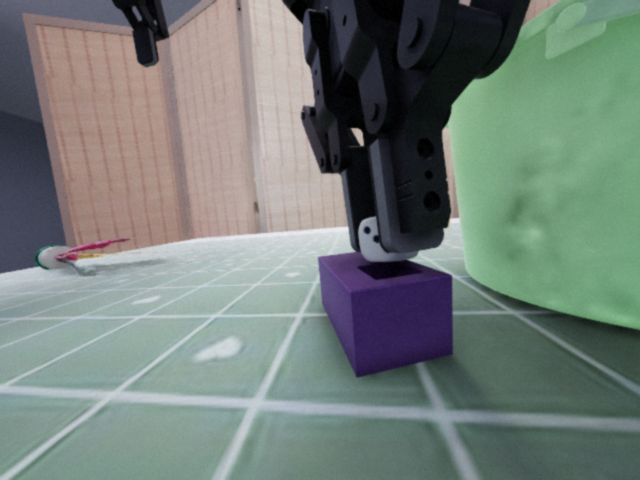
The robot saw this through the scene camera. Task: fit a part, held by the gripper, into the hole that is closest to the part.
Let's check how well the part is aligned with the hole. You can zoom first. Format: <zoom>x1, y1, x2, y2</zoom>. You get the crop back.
<zoom>310, 200, 460, 350</zoom>
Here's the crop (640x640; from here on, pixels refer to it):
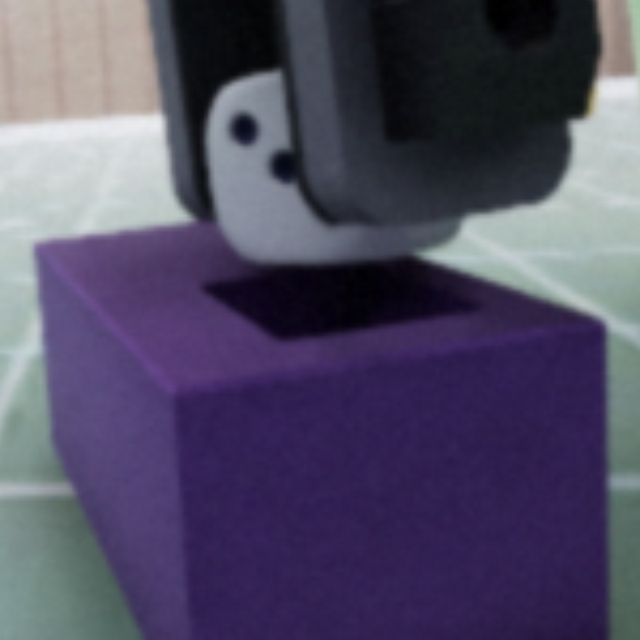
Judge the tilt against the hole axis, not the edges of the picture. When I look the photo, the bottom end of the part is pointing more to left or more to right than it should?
right
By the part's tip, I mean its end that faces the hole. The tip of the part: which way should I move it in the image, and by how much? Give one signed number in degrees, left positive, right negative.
4°
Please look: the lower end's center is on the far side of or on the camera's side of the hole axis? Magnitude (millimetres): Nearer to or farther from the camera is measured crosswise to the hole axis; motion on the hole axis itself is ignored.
Far side, 6.3 mm
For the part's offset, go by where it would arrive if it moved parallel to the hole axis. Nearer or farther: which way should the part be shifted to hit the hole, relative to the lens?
Nearer
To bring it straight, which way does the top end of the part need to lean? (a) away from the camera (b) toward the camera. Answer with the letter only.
b
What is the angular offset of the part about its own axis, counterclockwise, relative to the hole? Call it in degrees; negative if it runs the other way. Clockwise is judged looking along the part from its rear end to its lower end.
31
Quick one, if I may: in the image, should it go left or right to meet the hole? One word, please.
left
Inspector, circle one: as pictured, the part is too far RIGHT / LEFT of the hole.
Right
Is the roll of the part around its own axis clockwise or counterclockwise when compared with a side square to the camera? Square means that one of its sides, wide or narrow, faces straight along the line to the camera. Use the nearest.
Clockwise
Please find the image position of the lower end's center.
(347, 252)
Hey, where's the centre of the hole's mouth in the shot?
(329, 296)
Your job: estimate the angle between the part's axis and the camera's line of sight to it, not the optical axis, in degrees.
83°
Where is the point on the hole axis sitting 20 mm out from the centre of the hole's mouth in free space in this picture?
(318, 70)
